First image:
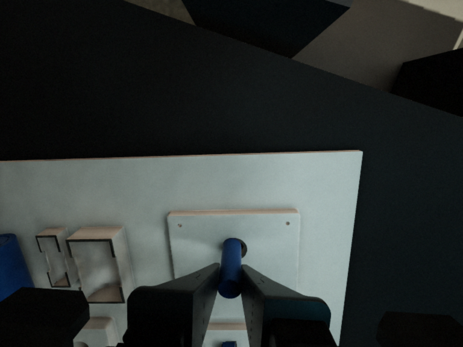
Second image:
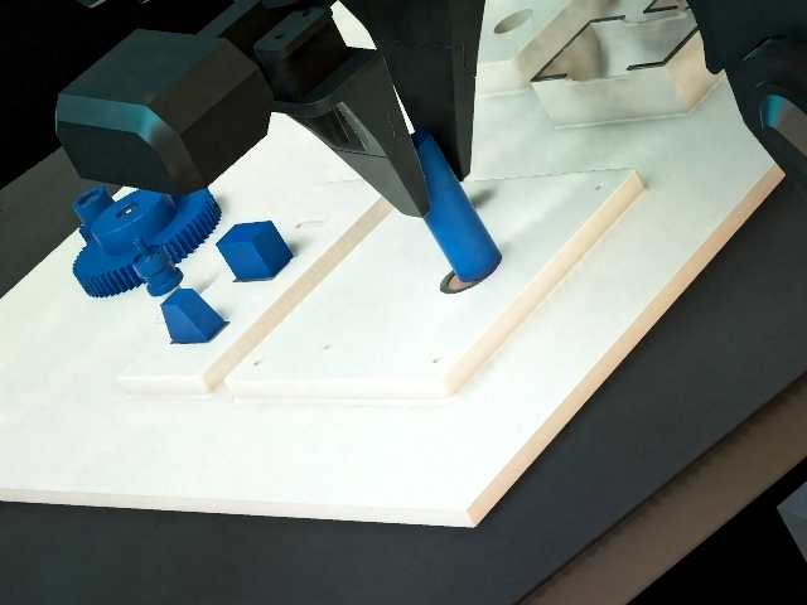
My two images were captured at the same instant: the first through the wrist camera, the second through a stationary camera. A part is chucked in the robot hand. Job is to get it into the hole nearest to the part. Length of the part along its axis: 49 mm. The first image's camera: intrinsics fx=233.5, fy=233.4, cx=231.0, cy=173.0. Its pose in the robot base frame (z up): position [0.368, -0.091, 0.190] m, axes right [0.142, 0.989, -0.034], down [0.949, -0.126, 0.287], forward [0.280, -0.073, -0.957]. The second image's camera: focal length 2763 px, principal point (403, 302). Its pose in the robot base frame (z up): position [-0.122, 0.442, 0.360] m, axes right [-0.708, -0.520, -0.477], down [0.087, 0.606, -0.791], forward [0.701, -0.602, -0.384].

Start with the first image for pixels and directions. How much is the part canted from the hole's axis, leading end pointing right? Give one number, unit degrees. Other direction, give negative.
0
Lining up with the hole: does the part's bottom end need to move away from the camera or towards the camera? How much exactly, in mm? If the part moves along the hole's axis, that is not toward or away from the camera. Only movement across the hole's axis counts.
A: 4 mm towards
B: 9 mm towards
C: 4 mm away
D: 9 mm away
C
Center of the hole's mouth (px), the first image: (234, 249)
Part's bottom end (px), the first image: (231, 245)
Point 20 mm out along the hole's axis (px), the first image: (233, 264)
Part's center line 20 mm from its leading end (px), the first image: (231, 260)
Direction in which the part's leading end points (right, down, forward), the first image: [0.03, -0.29, 0.96]
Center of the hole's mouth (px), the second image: (470, 273)
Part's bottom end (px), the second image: (481, 268)
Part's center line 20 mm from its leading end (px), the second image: (451, 218)
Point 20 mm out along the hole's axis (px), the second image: (440, 223)
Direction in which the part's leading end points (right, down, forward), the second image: [0.48, 0.79, 0.38]
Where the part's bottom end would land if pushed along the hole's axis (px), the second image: (481, 269)
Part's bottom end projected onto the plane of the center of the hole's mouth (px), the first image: (231, 245)
